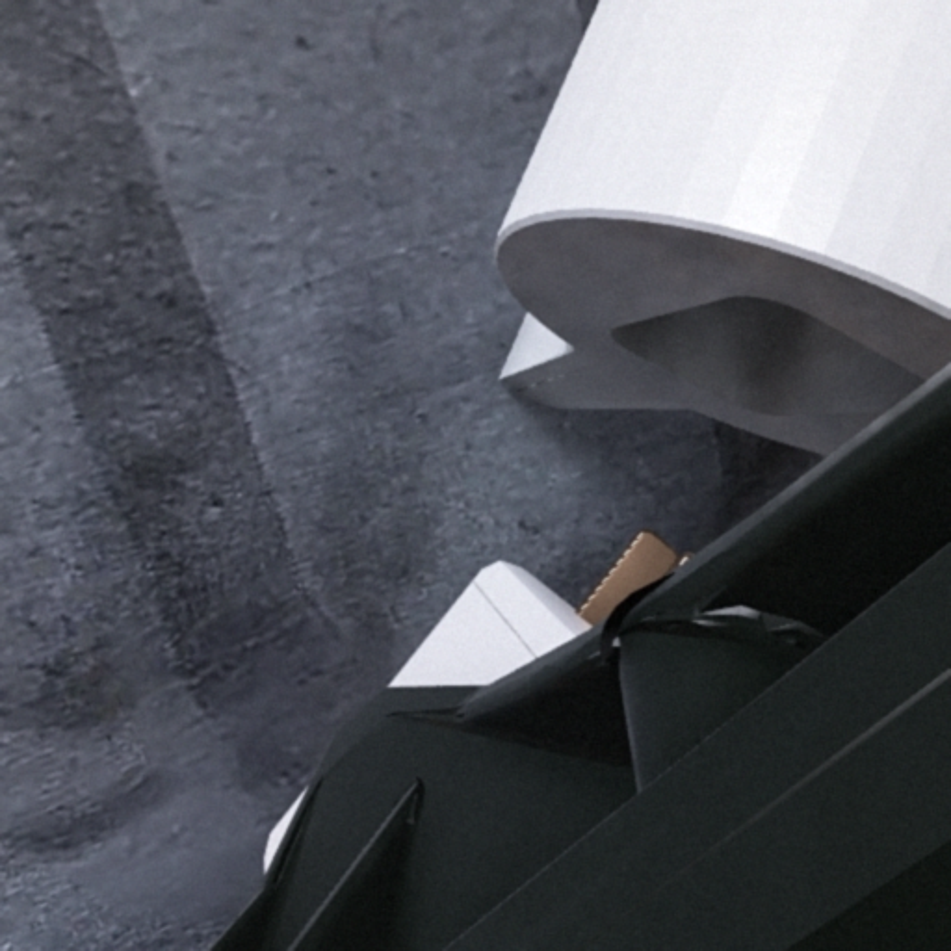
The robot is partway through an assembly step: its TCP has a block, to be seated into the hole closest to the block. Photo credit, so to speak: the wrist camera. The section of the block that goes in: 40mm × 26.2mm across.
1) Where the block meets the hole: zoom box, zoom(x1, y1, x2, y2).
zoom(411, 240, 951, 780)
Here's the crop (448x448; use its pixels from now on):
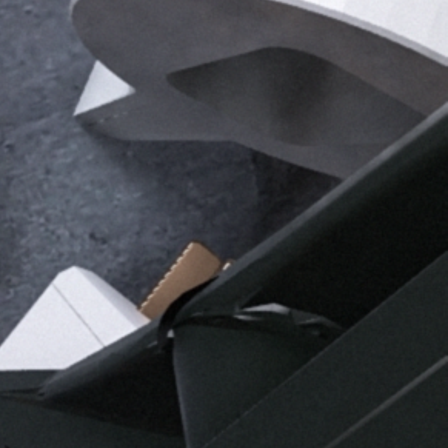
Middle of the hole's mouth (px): (289, 104)
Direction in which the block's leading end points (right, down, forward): [0.63, -0.78, 0.01]
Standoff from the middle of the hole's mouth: 26.0 mm
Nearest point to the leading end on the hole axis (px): (225, 262)
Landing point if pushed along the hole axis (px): (293, 93)
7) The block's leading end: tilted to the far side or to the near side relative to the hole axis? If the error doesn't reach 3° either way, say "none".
none
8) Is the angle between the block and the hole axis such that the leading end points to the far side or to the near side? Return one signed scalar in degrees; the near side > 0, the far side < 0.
1.1
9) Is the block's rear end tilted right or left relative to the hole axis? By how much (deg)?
16.3° left
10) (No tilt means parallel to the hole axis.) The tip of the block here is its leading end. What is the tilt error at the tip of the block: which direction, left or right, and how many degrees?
Right, 16.3°
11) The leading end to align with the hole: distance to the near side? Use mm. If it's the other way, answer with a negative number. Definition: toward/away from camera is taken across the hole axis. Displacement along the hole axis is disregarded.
-5.7
